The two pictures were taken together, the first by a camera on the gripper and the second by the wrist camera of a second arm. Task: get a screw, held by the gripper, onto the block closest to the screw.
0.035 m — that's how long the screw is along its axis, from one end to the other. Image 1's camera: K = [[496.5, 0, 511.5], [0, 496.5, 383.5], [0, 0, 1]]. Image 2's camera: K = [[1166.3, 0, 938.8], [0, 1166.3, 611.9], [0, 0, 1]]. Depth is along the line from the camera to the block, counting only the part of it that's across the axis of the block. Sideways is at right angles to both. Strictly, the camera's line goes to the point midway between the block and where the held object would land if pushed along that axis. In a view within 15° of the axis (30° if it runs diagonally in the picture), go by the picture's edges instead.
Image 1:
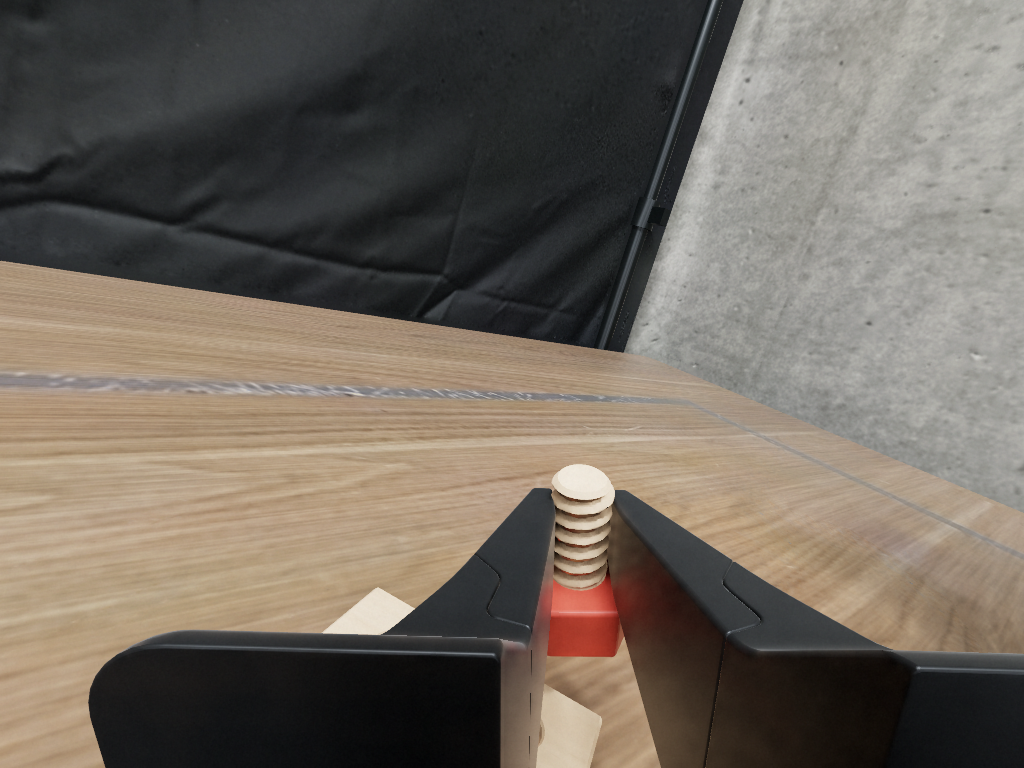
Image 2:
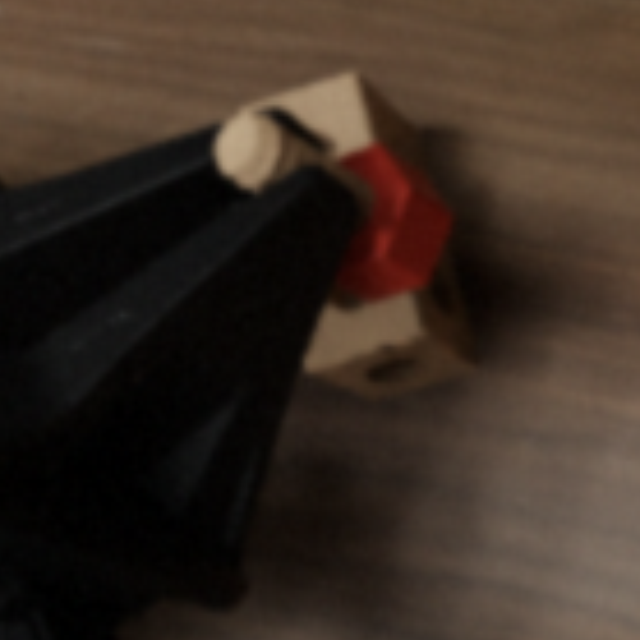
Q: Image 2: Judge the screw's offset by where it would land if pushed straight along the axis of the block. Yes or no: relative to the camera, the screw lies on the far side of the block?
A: No
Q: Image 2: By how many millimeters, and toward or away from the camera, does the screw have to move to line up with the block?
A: 24.7 mm away from the camera.
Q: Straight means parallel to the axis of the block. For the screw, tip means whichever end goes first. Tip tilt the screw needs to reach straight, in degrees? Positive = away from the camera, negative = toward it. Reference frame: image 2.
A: +17°
